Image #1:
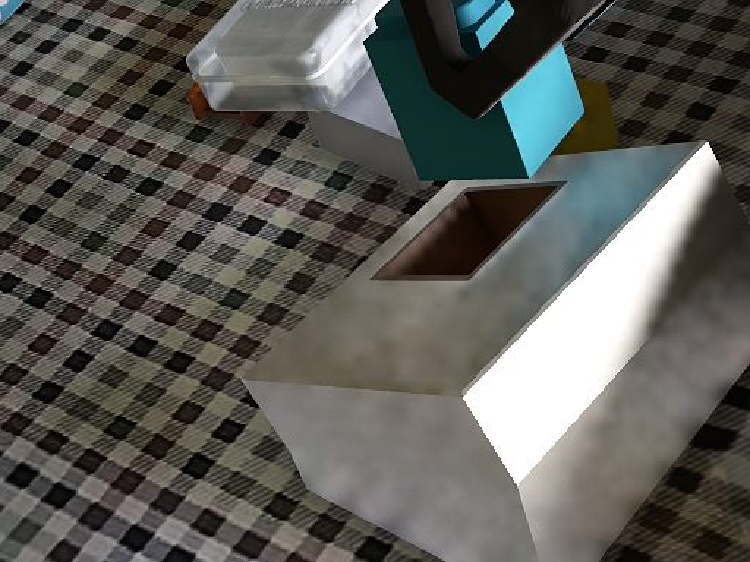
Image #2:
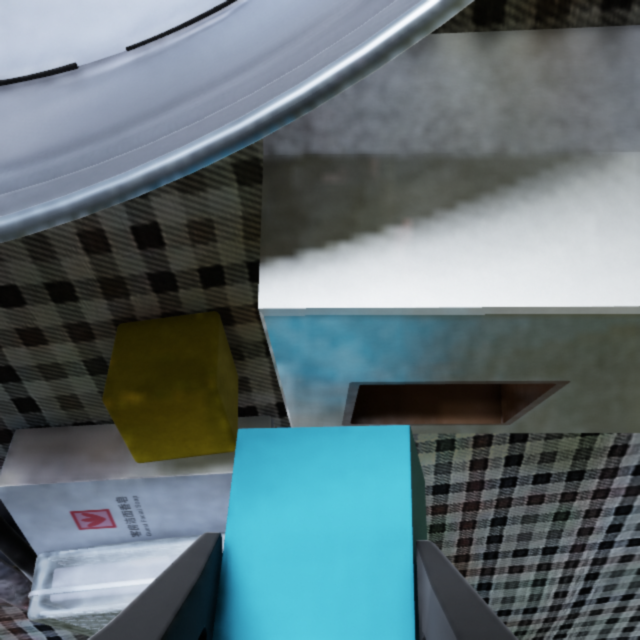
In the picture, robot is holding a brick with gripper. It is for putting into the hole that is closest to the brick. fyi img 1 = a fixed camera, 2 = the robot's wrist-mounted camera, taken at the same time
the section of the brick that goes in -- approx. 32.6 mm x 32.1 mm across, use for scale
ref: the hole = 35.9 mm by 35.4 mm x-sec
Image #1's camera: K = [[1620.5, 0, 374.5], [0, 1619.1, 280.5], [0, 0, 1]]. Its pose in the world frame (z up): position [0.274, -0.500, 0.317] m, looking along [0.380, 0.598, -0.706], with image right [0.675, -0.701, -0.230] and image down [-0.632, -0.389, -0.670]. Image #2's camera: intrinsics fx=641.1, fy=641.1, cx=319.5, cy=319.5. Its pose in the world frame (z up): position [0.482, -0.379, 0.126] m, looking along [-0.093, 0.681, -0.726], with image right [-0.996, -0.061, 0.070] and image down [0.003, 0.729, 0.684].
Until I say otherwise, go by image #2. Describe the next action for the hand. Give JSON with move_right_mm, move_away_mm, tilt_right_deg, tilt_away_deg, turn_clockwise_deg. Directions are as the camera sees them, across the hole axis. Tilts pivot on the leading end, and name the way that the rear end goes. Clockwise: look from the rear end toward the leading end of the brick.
{"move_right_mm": 21.0, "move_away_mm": 2.9, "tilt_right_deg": 3, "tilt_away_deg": 10, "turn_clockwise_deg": 13}
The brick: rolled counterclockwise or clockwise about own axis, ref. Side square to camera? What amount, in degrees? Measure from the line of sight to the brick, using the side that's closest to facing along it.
counterclockwise, 13°
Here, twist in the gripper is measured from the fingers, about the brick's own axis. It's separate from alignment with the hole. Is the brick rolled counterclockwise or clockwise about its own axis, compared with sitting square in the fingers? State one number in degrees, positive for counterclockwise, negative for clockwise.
14
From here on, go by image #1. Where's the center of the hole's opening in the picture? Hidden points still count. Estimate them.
[467, 231]
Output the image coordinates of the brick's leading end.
[503, 146]
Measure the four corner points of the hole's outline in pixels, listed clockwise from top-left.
[376, 276], [465, 191], [560, 184], [468, 275]
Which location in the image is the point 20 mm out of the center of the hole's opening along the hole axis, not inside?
[427, 163]
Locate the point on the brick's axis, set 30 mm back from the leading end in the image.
[464, 37]
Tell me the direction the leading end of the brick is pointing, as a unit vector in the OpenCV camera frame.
[0.34, 0.82, 0.46]
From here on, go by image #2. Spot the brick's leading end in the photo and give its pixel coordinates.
[337, 455]
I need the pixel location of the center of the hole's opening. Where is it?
[440, 406]
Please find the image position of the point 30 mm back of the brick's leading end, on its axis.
[329, 621]
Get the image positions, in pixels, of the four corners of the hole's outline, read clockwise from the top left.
[356, 384], [557, 383], [505, 423], [350, 424]
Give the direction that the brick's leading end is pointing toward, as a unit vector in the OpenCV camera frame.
[0.06, -0.86, 0.51]
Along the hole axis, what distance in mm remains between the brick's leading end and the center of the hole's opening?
10.1 mm
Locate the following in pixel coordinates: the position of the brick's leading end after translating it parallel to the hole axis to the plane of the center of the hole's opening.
[337, 405]
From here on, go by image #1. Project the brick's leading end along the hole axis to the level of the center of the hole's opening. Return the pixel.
[522, 180]
